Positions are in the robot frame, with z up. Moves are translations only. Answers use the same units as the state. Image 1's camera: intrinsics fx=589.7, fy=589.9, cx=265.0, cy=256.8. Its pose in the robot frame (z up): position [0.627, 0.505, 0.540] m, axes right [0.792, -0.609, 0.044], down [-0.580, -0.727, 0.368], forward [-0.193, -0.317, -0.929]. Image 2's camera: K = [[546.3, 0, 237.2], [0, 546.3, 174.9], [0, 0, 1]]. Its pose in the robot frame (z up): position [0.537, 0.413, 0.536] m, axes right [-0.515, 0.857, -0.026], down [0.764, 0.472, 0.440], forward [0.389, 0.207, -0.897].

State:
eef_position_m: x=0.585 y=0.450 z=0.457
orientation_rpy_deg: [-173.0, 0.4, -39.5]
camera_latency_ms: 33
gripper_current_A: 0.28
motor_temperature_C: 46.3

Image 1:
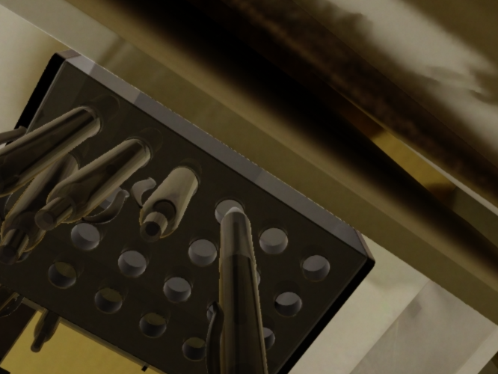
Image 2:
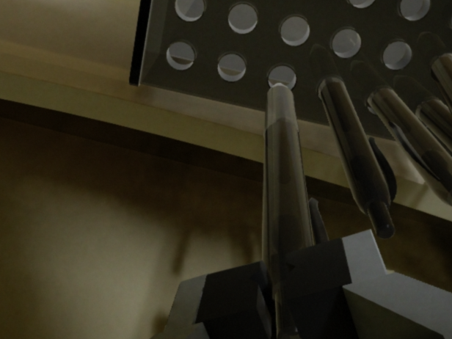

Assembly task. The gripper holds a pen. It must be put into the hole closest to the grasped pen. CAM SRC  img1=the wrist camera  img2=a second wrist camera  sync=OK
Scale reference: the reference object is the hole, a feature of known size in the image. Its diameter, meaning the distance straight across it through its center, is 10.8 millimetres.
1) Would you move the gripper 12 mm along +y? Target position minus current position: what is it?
x=0.000 y=0.012 z=0.000

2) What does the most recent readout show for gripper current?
0.28 A

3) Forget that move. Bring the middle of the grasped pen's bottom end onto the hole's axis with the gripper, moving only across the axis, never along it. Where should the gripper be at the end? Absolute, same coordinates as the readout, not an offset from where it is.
x=0.582 y=0.450 z=0.457
